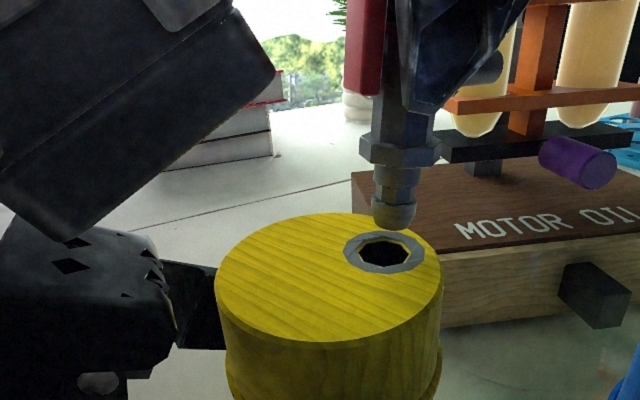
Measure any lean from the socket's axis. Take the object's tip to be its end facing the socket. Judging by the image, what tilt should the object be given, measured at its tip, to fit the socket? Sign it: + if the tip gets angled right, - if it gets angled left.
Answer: 4°
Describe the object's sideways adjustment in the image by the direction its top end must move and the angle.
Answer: Left, 4°
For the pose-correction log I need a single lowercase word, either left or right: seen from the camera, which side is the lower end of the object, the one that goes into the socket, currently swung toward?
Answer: left
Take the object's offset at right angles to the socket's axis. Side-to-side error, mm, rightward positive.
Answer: 2.0 mm
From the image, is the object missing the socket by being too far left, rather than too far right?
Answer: No
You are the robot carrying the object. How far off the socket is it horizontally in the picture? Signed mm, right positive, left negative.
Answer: +2.0 mm
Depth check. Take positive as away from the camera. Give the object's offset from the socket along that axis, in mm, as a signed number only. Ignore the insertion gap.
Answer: +3.1
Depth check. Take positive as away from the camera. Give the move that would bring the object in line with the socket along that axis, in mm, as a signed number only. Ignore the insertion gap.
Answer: -3.1
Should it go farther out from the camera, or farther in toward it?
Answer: Farther in toward the camera, 3.1 mm.
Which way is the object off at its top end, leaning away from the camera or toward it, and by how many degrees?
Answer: Away from the camera, 2°
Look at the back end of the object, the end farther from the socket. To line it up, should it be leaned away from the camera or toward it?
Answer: Toward it
